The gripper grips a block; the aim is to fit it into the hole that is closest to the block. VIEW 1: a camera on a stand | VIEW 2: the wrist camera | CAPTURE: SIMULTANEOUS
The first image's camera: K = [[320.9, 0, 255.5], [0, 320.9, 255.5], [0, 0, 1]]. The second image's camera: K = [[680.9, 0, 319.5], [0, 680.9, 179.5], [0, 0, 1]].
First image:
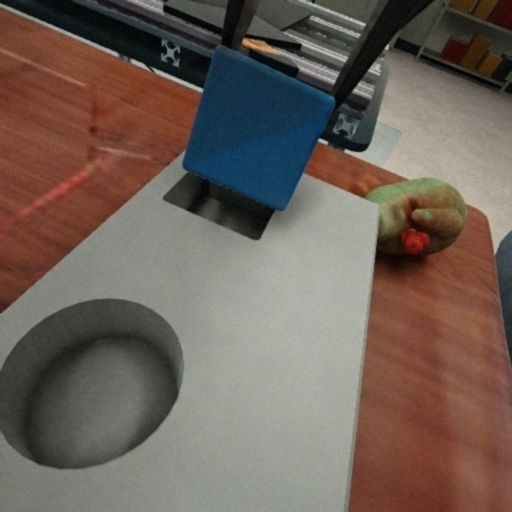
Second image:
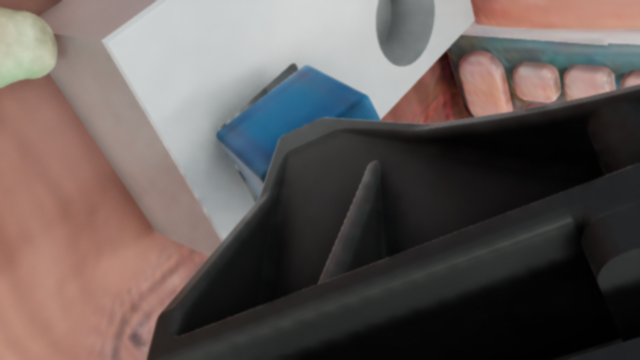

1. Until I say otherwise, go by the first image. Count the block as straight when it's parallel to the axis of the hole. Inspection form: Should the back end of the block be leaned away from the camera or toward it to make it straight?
The back end should be leaned 18° toward the camera.
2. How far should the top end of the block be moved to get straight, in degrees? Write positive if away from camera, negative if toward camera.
-18°
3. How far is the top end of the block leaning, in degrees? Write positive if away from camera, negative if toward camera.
+18°
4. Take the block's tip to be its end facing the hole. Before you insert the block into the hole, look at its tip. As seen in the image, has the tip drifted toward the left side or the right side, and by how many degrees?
The left side, 7 degrees
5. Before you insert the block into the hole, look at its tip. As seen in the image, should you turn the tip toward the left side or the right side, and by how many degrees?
The right side, 7 degrees
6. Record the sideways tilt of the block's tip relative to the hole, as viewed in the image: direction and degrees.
Left, 7°
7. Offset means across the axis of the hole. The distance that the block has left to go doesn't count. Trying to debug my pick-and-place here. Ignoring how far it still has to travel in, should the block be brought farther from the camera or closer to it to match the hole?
Closer
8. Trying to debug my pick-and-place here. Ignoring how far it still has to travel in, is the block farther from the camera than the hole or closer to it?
Farther
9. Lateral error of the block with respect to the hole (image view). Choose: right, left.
Right
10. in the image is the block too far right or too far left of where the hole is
too far right
